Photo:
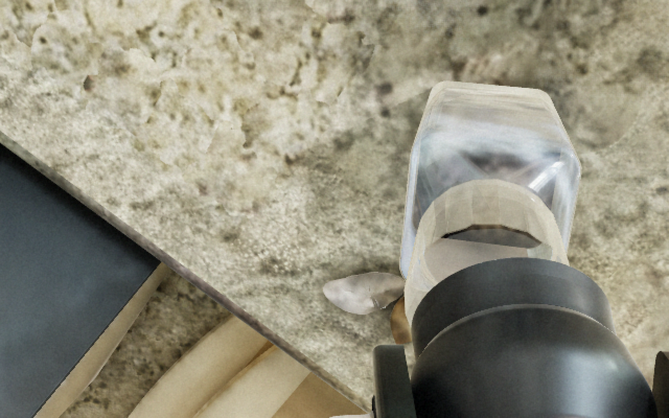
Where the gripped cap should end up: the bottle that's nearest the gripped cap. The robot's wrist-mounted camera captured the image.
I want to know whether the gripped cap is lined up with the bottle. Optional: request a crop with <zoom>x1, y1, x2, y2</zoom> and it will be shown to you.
<zoom>280, 48, 650, 418</zoom>
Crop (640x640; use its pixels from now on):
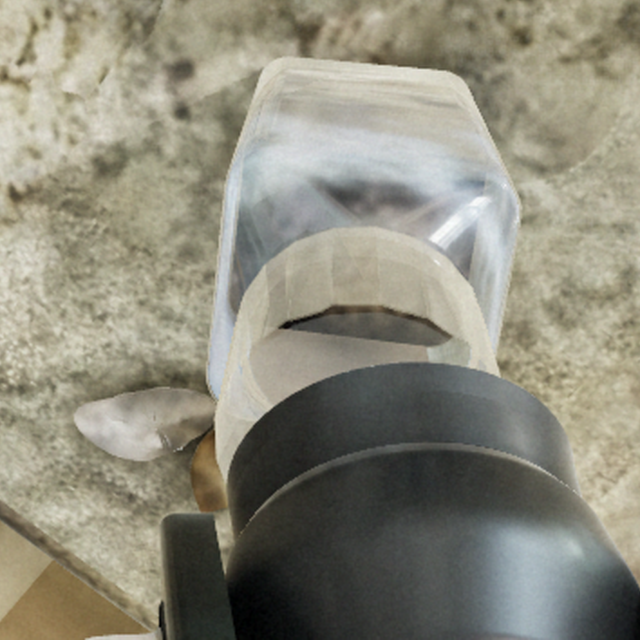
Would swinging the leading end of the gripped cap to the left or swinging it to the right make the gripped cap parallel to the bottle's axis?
Right
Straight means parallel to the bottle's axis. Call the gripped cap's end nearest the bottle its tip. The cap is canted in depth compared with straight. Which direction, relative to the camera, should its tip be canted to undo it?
Away from the camera
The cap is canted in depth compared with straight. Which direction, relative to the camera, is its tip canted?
Toward the camera
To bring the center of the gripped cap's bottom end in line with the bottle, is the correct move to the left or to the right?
Left
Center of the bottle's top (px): (360, 445)
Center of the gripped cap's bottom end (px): (396, 484)
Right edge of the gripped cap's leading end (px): (572, 470)
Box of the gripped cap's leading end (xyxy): [226, 360, 571, 589]
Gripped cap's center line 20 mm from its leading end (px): (418, 602)
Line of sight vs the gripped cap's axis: 49°
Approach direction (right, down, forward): [0.18, -0.33, 0.93]
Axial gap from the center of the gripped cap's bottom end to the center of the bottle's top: 1.2 cm
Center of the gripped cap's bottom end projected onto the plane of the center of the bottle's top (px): (393, 446)
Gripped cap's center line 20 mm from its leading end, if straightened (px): (402, 560)
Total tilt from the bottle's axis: 21°
